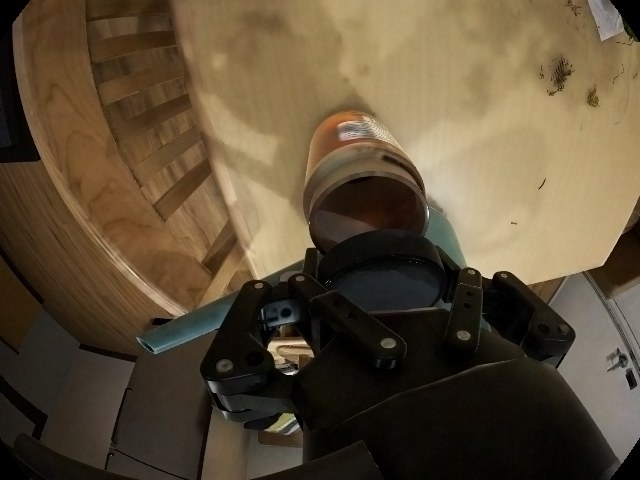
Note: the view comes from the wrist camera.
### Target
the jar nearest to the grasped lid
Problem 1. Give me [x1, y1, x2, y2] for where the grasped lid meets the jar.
[220, 100, 460, 340]
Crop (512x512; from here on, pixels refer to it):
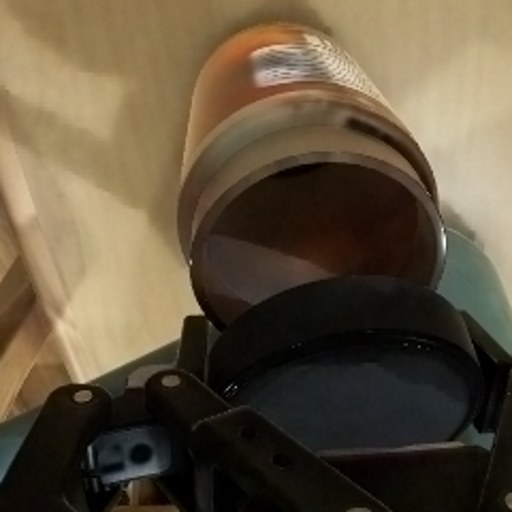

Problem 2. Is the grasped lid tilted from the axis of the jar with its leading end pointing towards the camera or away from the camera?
Towards

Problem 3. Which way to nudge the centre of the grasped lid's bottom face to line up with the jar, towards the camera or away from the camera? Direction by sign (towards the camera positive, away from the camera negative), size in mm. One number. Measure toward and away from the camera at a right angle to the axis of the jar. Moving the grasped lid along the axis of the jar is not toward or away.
30

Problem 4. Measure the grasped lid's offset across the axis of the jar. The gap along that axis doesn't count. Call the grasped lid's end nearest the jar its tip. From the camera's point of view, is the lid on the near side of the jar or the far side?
The far side.

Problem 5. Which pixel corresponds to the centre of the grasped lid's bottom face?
(339, 374)

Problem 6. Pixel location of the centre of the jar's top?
(321, 271)

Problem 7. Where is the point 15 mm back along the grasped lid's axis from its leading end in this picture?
(347, 419)

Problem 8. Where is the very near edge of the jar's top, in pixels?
(293, 153)

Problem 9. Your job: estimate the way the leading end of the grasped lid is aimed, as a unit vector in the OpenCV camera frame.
[0.00, -0.70, 0.71]

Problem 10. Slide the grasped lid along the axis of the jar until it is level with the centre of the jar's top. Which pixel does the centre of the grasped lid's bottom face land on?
(335, 352)
